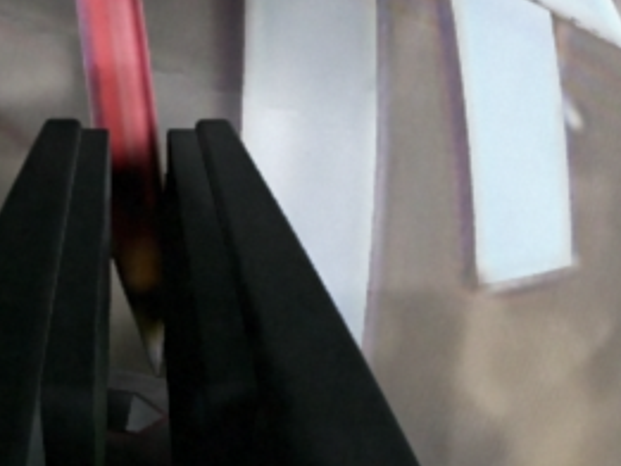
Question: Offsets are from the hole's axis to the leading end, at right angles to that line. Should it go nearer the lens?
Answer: Yes
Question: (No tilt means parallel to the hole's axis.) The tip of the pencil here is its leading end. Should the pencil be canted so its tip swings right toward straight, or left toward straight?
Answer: Left
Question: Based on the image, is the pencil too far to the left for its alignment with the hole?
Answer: No
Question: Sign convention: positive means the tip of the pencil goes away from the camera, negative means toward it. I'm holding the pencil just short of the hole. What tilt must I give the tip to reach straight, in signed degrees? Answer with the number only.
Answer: -5.6
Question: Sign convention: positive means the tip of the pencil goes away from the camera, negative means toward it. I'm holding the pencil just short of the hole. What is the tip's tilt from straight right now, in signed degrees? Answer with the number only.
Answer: 5.6
